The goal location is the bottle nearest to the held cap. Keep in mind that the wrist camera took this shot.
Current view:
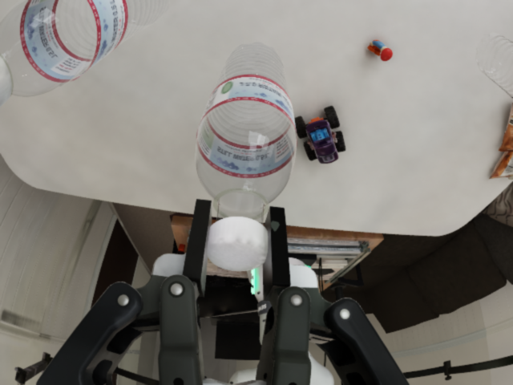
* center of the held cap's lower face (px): (238, 236)
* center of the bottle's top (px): (239, 224)
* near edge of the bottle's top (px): (240, 210)
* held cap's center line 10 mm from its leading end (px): (237, 254)
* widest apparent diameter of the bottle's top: 47 px
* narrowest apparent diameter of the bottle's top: 24 px
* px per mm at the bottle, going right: 2.1
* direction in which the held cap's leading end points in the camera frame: [-0.01, -0.67, 0.75]
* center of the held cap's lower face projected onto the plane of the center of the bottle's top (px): (238, 225)
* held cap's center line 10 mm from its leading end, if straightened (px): (236, 256)
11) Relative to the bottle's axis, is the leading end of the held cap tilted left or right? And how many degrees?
left, 1 degree
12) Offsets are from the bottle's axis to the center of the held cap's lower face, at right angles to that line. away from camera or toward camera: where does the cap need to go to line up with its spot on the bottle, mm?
toward camera, 1.5 mm
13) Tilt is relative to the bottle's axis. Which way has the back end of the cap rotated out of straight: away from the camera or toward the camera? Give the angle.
Toward the camera, 10°
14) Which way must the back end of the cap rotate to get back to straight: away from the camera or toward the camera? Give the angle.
Away from the camera, 10°
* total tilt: 10 degrees
